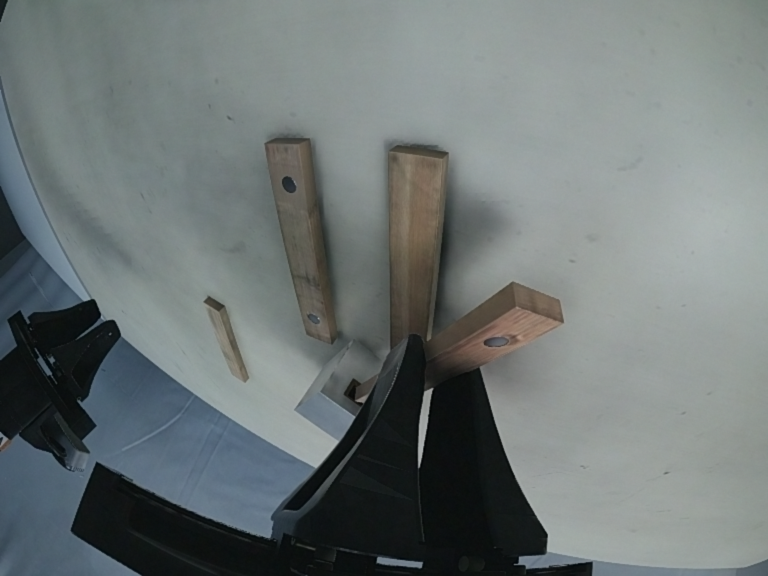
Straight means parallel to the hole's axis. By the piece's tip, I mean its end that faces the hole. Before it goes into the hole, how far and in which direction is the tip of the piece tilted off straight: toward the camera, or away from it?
5.3° away from the camera
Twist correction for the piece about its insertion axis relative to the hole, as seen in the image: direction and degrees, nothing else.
clockwise 24.5°
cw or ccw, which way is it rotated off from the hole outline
ccw
